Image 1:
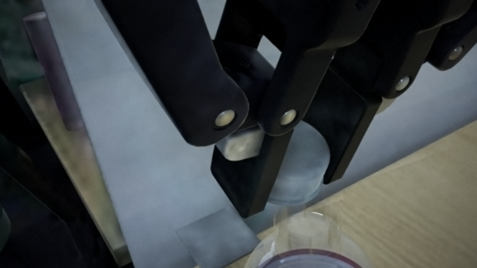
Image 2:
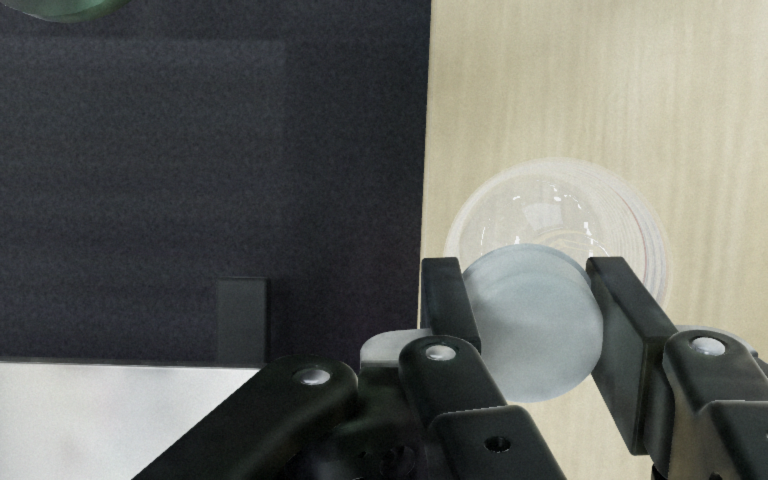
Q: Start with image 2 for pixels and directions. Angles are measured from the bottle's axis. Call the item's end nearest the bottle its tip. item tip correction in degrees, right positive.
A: 8

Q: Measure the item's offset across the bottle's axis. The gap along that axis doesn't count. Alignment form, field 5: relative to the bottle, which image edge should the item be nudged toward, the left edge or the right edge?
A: Right edge

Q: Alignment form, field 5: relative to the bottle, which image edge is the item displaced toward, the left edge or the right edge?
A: Left edge

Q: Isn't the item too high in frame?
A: No

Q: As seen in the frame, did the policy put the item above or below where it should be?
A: Below

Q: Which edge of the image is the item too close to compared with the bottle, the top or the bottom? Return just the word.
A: bottom

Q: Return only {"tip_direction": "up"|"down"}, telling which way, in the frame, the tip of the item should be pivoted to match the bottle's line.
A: {"tip_direction": "down"}

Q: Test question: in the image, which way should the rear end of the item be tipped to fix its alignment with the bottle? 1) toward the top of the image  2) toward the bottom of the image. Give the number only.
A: 1

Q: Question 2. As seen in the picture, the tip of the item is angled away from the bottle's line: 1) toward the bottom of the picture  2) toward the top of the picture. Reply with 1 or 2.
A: 2
